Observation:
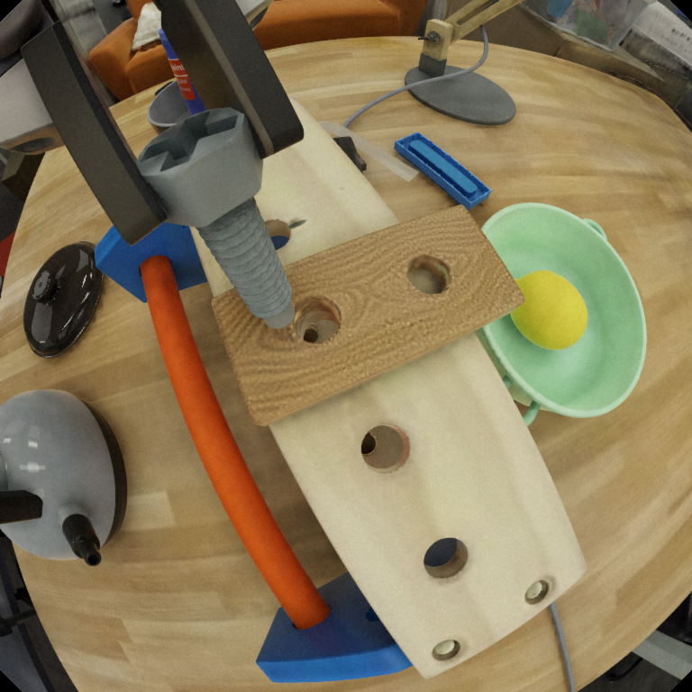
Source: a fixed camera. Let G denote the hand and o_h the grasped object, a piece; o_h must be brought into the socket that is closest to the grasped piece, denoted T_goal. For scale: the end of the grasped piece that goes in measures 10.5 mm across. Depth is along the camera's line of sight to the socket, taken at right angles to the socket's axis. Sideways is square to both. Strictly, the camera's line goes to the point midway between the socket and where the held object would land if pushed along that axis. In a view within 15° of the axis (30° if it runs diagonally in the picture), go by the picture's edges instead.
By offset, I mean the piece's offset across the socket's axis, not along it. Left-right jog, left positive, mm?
-9 mm

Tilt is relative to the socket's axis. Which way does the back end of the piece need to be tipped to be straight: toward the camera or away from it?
The back end needs to be tipped toward the camera.

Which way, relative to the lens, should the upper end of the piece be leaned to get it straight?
Toward the lens

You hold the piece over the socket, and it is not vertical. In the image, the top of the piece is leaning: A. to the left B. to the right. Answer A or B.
A

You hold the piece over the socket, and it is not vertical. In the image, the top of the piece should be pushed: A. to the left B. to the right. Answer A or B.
B
